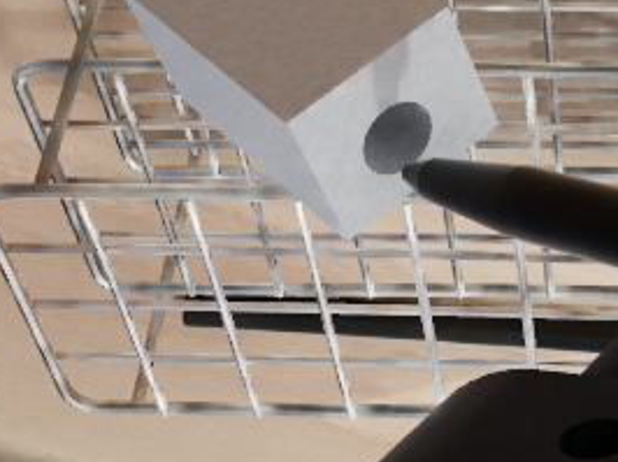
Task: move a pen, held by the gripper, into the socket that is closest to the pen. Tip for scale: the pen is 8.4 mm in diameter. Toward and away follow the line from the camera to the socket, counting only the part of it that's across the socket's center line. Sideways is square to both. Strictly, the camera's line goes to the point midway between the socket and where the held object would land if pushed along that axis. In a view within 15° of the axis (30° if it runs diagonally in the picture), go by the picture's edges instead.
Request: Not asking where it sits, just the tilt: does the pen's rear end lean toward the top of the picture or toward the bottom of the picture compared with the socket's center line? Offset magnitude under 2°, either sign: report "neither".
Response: Up

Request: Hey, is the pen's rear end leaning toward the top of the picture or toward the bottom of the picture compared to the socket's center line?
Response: Up

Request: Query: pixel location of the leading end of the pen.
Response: (406, 171)

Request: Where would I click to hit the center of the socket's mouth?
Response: (397, 138)

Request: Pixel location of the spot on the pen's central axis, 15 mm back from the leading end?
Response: (491, 195)

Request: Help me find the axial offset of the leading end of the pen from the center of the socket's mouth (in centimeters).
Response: 0.41

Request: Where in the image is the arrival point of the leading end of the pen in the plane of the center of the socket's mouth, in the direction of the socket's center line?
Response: (387, 157)

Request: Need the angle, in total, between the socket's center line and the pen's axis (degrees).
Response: 15
